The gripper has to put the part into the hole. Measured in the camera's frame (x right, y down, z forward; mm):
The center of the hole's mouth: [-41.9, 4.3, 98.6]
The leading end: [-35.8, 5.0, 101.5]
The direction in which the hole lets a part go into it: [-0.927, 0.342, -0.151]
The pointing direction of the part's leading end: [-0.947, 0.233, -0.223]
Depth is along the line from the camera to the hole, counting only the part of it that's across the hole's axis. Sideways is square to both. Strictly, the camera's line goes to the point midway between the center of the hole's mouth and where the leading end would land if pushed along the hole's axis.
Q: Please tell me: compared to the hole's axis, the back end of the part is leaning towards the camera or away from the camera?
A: Away
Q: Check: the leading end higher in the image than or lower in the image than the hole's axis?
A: Lower
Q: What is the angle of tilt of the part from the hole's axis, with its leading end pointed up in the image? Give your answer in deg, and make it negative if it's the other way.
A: 7
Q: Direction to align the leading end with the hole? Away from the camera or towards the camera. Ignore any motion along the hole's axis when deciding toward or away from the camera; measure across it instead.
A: Towards
